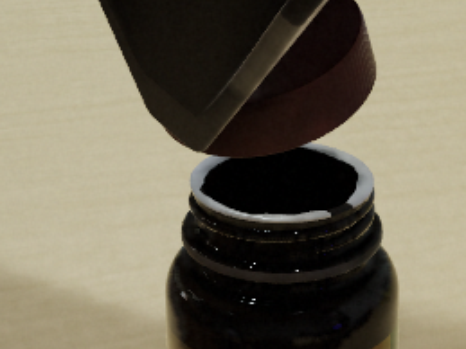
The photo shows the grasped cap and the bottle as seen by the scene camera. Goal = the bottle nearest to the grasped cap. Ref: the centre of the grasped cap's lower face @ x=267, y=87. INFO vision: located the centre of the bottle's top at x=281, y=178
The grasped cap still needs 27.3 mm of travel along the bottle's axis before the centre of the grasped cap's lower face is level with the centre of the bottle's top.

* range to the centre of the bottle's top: 42.6 cm
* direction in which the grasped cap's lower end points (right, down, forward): [0.17, 0.75, 0.64]
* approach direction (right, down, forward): [-0.02, 0.88, 0.47]
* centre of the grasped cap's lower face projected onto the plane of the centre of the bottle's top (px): x=268, y=221

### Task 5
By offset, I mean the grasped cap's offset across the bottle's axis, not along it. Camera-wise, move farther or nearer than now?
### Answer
Farther

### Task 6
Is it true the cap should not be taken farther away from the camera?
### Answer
No

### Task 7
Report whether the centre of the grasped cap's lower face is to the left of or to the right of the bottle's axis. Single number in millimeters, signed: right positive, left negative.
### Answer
-2.6

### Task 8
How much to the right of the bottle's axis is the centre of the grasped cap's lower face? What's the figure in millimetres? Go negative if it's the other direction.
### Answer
-2.6

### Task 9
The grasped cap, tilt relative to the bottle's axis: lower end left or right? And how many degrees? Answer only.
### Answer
12° right

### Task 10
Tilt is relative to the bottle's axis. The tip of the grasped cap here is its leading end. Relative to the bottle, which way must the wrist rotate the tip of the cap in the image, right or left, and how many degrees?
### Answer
Left, 12 degrees

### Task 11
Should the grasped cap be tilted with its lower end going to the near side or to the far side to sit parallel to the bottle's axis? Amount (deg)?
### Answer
12° to the near side

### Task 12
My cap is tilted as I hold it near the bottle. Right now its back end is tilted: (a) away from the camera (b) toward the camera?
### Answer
b
